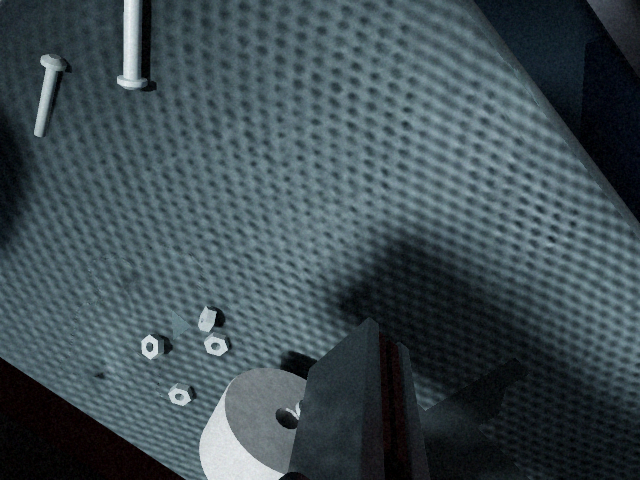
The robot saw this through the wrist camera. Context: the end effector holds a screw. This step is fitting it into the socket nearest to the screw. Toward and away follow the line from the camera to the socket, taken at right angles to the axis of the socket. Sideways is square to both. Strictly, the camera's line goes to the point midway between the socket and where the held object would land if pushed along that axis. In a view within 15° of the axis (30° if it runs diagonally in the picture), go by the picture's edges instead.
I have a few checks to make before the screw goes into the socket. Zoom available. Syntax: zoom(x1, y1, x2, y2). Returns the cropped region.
zoom(250, 370, 350, 470)
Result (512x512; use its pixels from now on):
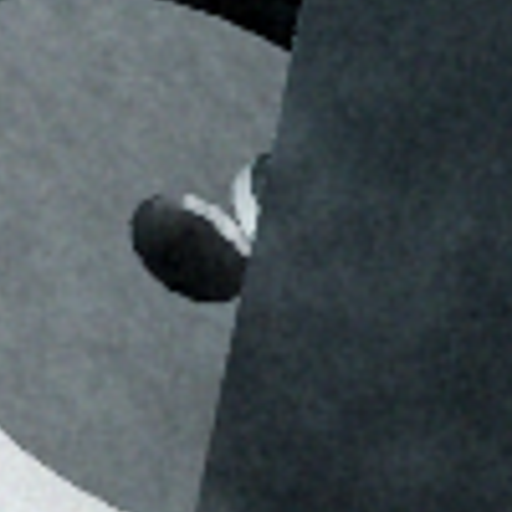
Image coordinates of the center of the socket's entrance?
[192, 247]
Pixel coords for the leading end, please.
[263, 228]
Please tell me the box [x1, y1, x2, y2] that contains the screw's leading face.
[219, 176, 306, 282]
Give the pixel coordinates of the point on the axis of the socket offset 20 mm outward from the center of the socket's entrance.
[342, 11]
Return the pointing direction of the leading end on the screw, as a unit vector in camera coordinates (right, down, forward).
[-0.67, 0.63, 0.39]
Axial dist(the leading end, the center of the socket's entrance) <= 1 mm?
no
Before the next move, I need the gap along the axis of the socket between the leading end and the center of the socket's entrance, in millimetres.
8 mm
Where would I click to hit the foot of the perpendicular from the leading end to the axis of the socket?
[247, 160]
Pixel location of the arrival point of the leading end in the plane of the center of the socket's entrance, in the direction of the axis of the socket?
[206, 316]
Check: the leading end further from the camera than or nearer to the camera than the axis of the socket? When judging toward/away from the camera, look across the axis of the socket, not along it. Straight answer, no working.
nearer
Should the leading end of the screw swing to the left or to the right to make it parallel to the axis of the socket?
right
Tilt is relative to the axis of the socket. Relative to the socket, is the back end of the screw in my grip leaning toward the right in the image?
Yes
